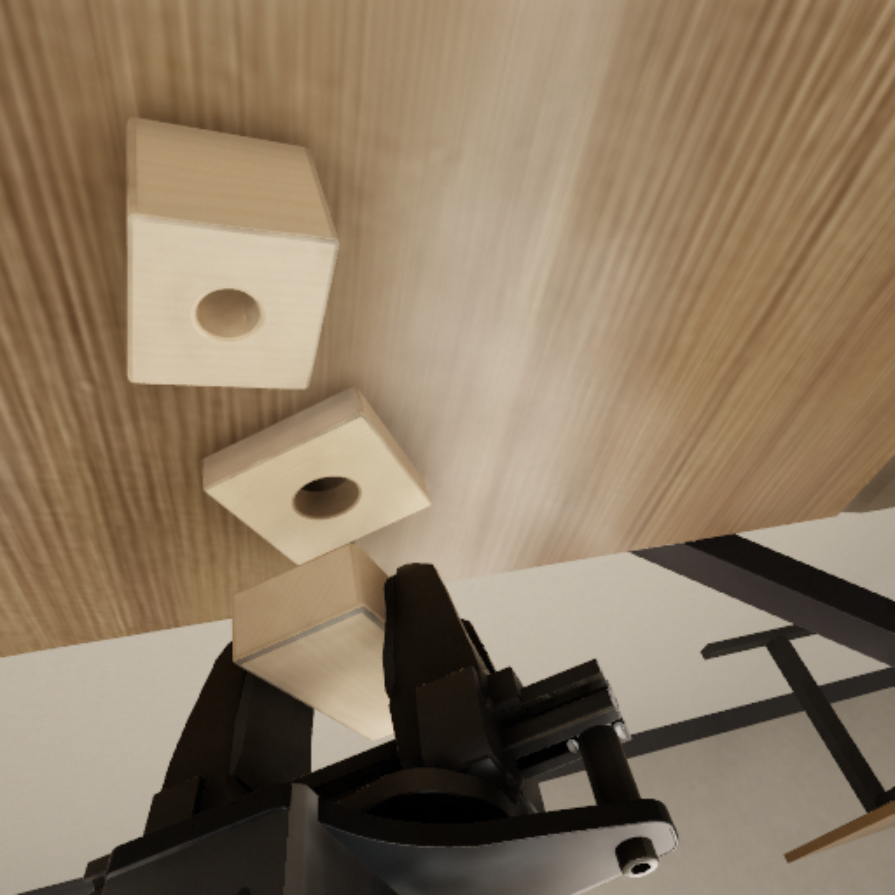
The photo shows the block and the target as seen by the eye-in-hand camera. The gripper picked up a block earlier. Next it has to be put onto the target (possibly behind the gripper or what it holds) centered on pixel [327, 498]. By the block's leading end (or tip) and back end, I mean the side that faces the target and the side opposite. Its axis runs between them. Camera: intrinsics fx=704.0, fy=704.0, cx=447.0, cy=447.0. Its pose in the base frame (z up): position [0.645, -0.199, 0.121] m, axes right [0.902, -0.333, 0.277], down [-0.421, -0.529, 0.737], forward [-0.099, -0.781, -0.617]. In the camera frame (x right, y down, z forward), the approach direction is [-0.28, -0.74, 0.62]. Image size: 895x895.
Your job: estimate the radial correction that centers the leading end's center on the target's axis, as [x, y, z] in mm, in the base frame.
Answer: [1.0, 5.1, 0.0]

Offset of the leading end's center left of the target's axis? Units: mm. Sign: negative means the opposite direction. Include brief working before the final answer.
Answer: Leading end at (358, 623), target at (327, 498)
Gap along the axis ≈ 34.0 mm
Pushed straight on, it lands at (332, 509)
Its miss has a component of 3.1 px right
Scale that way ≈ 3.87 px/mm
Offset = 3.1 / 3.87 = 0.8 mm
Final answer: -0.8

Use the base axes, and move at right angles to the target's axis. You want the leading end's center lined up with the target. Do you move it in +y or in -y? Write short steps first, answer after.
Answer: Move right ≈ -0.8 mm, along [0.94, -0.35, 0.00]
Move away from the camera ≈ -5.1 mm, along [-0.35, -0.94, 0.00]
y: -0.8 × -0.35 + -5.1 × -0.94 = 5.1 mm
Final answer: +y

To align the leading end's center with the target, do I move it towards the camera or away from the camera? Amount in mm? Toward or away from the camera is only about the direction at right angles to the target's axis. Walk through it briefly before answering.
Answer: Leading end at (358, 623), target at (327, 498)
Gap along the axis ≈ 34.0 mm
Pushed straight on, it lands at (332, 509)
Its miss has a component of 11.5 px away from the camera
Scale that way ≈ 2.26 px/mm
Offset = 11.5 / 2.26 = 5.1 mm
Final answer: towards, 5.1 mm

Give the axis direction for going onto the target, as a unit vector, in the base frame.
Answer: [0.00, 0.00, -1.00]

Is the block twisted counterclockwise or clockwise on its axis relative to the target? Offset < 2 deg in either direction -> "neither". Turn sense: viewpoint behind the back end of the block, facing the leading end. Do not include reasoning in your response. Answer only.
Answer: neither

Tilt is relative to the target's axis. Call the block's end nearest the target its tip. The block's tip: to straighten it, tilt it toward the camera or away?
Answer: Toward, by 4°.

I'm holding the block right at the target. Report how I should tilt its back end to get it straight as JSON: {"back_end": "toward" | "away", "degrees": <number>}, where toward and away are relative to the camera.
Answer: {"back_end": "away", "degrees": 4}

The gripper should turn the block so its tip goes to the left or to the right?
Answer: So the tip goes to the left.

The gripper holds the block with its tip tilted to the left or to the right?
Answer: The tip is tilted to the right.

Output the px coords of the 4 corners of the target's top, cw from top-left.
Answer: (200, 490), (364, 411), (434, 505), (297, 567)

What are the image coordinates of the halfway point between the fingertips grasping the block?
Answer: (346, 624)

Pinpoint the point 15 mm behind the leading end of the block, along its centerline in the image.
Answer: (368, 681)

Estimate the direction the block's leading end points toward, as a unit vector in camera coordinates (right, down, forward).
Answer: [-0.24, -0.70, 0.67]

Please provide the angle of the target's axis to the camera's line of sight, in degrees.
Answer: 53 deg

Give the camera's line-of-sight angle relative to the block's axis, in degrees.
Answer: 59 deg

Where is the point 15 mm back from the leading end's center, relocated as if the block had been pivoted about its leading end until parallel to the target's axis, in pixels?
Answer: (371, 682)

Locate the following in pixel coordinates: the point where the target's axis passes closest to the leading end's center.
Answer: (352, 613)

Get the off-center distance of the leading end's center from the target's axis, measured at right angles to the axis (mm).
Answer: 5.2 mm
